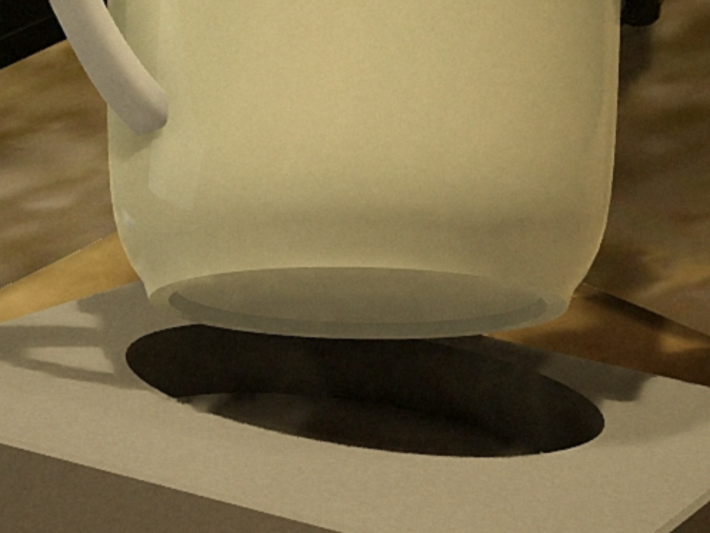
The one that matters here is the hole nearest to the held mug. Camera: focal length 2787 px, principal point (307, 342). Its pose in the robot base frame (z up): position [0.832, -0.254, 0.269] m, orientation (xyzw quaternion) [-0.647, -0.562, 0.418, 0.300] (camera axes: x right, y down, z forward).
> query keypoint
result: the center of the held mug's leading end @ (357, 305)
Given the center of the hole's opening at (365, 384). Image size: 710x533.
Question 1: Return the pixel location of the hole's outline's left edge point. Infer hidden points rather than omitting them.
(126, 349)
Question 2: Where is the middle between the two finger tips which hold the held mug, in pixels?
(368, 5)
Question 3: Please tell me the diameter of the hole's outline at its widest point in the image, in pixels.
482
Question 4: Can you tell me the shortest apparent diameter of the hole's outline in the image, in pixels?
116
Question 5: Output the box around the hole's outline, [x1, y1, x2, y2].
[126, 322, 604, 457]
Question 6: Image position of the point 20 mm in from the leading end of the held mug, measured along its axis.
(360, 177)
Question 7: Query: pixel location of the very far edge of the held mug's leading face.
(363, 339)
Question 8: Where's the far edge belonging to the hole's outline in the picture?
(372, 331)
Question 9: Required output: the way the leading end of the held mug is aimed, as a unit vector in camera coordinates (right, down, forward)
[-0.02, 0.99, -0.16]
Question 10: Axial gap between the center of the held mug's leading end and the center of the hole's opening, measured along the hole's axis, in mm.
14.5 mm
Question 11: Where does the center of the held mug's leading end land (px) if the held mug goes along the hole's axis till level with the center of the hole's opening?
(344, 396)
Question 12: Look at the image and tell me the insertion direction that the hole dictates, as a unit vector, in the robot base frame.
[0.26, -0.33, -0.91]
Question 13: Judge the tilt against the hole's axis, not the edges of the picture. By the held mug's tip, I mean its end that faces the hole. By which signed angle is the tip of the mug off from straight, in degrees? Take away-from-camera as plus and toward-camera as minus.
-22.3°
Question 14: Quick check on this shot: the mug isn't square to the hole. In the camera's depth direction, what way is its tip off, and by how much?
Toward the camera, 22.3°
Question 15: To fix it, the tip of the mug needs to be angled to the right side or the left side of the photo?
It needs to be angled to the left side.
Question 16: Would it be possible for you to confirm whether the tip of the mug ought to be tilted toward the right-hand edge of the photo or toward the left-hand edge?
It ought to be tilted toward the left-hand edge.
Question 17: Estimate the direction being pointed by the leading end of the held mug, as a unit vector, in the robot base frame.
[0.61, -0.19, -0.77]
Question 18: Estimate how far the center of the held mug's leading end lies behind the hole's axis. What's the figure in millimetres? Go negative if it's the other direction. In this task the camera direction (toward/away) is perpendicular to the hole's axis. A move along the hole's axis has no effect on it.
-9.6
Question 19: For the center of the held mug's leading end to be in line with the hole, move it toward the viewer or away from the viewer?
Away
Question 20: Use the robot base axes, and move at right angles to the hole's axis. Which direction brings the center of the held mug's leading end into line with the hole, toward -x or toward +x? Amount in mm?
9.0 mm -x
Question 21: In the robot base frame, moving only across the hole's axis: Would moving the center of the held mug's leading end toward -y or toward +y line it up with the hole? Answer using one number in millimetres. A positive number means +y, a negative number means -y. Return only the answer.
2.8
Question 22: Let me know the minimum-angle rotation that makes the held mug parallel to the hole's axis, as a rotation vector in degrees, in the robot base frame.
[-5, 21, -9]
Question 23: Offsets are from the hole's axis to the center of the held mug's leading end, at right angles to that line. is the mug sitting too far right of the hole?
no
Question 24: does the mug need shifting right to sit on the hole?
yes
